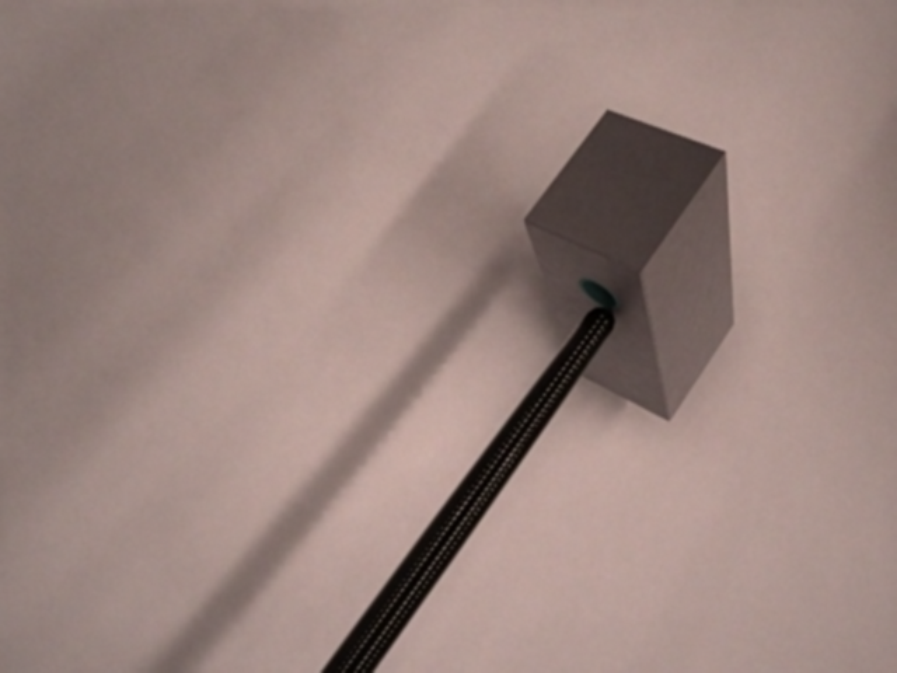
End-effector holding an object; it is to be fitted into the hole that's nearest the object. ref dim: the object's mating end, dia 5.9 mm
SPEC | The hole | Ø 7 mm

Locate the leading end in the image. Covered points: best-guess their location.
(607, 310)
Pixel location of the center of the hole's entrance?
(599, 293)
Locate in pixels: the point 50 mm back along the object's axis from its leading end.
(448, 533)
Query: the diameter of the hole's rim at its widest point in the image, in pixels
40 px
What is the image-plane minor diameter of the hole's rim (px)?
15 px
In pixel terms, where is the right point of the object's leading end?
(618, 318)
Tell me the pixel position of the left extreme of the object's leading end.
(596, 303)
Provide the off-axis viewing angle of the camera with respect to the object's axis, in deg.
64°
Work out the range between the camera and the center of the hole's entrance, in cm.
17.4 cm
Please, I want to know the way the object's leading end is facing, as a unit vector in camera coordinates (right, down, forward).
[0.58, -0.74, 0.33]
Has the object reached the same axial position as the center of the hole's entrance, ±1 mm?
Yes
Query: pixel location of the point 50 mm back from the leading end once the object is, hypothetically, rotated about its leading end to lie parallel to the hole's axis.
(447, 537)
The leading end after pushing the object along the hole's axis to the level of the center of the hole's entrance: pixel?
(607, 310)
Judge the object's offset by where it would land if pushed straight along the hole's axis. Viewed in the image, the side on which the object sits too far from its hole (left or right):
Right
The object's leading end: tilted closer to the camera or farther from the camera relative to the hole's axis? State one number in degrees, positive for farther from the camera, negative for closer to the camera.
4
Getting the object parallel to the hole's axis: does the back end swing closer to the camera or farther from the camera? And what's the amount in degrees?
Farther, 4°
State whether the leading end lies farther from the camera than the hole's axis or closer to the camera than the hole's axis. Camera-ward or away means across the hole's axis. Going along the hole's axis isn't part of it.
Farther
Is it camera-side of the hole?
No.
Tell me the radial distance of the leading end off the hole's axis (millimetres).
5.2 mm
